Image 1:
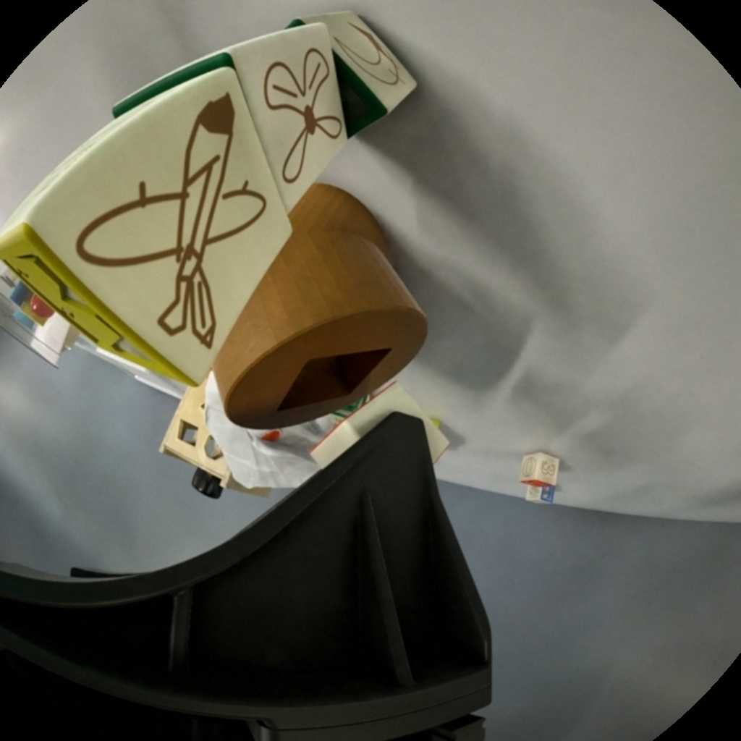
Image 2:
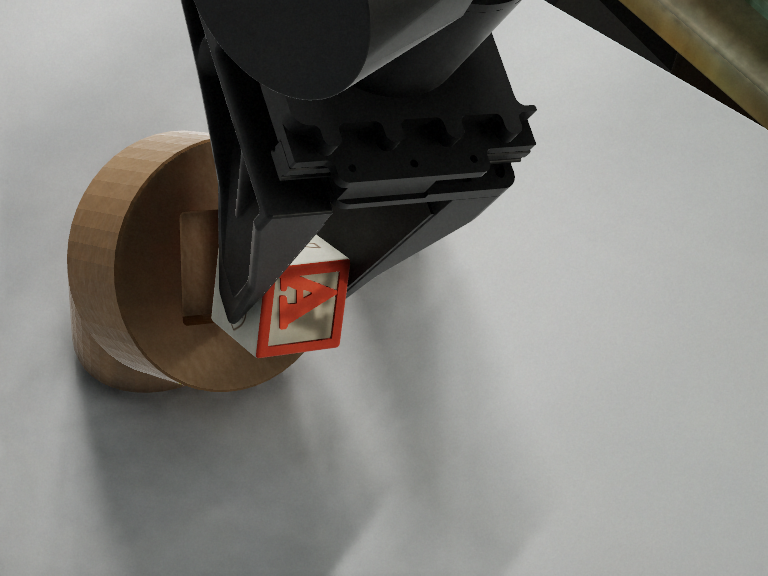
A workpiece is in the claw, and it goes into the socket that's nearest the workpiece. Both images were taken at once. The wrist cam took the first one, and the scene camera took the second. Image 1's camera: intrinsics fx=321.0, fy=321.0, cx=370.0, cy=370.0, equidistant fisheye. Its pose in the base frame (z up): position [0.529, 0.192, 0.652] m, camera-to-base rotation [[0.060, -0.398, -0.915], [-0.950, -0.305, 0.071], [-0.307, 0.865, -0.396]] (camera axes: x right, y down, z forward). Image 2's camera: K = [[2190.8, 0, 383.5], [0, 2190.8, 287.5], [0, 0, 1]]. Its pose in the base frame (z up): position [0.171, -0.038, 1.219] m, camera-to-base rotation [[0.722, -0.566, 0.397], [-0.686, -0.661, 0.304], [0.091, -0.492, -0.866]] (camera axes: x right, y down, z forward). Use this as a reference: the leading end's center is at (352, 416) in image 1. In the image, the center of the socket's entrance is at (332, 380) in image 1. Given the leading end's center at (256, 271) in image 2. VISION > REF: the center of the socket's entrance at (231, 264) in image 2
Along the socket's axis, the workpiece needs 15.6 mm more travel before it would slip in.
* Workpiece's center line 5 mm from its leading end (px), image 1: (361, 427)
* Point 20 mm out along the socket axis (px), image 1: (355, 428)
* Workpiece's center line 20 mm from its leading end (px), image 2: (287, 296)
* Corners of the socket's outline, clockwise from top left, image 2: (179, 212), (278, 204), (281, 315), (182, 327)
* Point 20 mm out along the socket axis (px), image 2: (262, 271)
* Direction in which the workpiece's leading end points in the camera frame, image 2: [-0.52, -0.39, 0.76]
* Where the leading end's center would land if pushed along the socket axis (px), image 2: (232, 266)
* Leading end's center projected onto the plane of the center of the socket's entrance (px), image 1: (334, 380)

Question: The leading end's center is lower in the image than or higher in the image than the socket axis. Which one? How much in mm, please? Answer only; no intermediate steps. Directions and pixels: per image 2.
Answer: 0.4 mm lower

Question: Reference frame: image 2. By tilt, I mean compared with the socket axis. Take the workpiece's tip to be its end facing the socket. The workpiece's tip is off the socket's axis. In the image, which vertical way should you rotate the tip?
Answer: Down

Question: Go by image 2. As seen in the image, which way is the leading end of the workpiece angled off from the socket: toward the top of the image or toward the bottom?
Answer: top

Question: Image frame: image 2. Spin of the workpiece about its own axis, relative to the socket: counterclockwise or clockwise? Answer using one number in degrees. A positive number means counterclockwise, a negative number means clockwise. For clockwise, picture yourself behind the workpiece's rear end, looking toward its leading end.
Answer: 1

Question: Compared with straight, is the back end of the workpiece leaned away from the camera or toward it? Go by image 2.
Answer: Away from the camera

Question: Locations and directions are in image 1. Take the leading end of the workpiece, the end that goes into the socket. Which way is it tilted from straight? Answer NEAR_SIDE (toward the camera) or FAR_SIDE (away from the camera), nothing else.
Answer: NEAR_SIDE

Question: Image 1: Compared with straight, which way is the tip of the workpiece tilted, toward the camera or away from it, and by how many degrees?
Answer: Toward the camera, 10°
